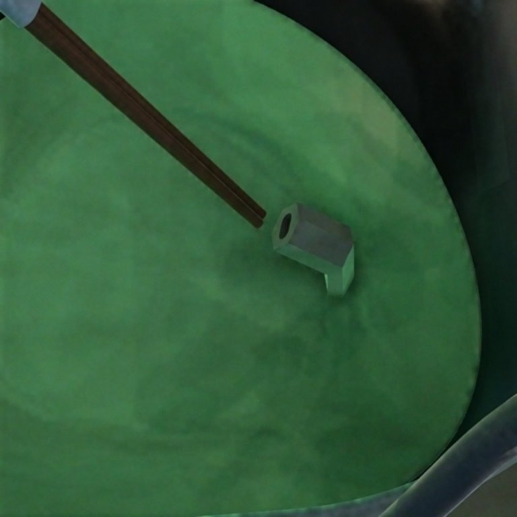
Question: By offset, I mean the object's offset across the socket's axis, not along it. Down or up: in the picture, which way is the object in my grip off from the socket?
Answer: down
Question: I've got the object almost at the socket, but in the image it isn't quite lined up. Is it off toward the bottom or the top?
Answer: bottom
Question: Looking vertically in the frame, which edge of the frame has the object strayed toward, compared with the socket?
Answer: The bottom edge
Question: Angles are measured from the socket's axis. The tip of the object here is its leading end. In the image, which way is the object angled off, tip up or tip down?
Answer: Tip down
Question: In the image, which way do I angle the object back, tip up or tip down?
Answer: Tip up
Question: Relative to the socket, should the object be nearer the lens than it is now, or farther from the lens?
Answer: Nearer
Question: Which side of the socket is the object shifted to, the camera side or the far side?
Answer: The far side, 3.4 mm.
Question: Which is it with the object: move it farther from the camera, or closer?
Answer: Move it closer to the camera, 3.4 mm.
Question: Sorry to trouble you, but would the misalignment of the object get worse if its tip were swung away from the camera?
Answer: Yes
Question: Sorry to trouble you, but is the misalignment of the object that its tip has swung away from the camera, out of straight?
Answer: Yes
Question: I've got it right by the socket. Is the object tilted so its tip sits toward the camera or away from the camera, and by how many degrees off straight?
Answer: Tip away from the camera, 14°
